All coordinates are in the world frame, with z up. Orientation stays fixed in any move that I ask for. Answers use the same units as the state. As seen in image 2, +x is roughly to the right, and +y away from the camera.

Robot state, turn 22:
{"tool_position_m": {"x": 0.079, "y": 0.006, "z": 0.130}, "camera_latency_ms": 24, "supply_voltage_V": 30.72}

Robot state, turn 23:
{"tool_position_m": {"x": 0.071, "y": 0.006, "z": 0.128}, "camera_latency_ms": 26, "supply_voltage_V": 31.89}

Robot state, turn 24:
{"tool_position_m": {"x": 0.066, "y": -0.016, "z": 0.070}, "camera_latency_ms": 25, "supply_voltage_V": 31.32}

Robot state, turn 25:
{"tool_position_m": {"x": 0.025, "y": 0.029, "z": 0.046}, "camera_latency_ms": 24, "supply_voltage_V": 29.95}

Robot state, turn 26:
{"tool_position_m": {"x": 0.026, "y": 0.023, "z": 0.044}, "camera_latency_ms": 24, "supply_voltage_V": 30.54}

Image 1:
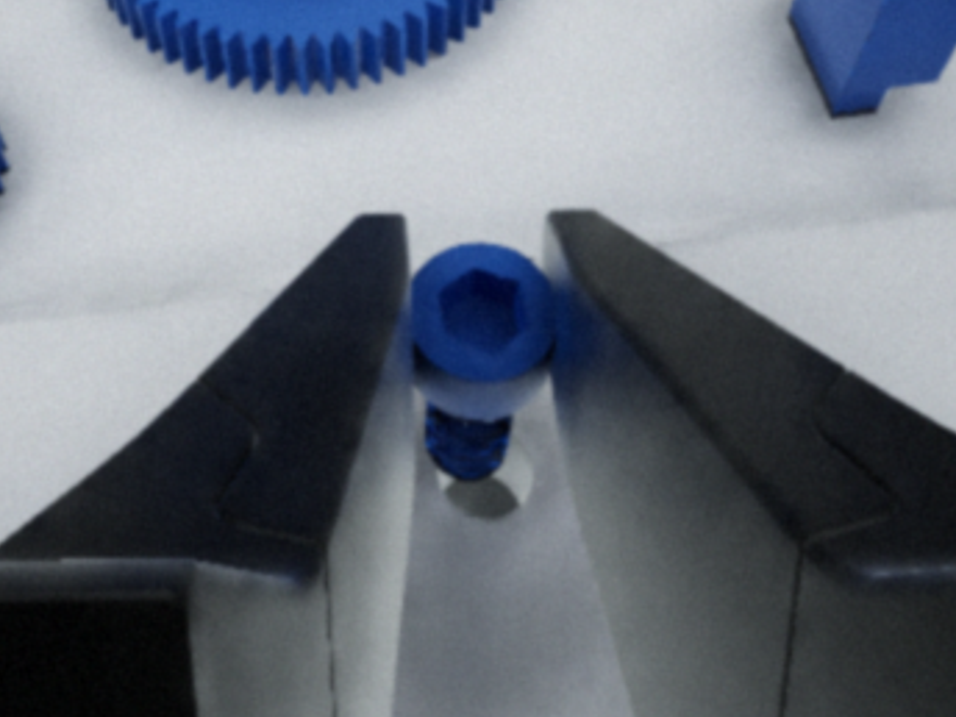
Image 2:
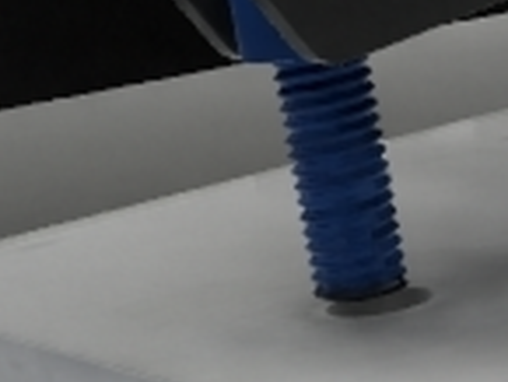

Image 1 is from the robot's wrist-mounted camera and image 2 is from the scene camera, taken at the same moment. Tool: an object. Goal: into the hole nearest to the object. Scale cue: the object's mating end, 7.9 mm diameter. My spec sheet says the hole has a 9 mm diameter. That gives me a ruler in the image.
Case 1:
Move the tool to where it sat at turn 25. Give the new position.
{"x": 0.025, "y": 0.029, "z": 0.046}
